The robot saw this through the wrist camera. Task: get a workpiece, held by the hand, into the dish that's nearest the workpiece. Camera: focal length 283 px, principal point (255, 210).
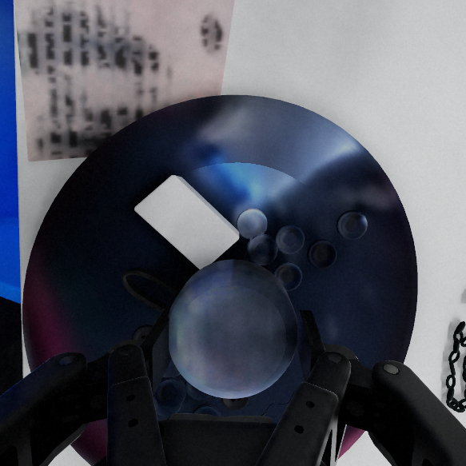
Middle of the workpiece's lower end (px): (233, 316)
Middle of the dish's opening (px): (230, 311)
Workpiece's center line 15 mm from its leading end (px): (231, 329)
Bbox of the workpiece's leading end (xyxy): [175, 259, 292, 372]
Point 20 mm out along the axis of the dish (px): (229, 326)
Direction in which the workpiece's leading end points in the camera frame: [0.00, -0.06, 1.00]
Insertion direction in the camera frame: [-0.06, -0.06, 1.00]
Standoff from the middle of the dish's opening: 13 mm
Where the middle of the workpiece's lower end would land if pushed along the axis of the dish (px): (234, 307)
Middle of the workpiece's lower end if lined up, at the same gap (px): (229, 320)

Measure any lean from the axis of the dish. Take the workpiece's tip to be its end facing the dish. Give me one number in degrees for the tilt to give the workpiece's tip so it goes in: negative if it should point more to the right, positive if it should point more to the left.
+4°

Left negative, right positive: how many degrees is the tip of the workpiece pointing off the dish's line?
4°

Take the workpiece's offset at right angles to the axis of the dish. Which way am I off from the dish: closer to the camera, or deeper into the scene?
Closer to the camera.
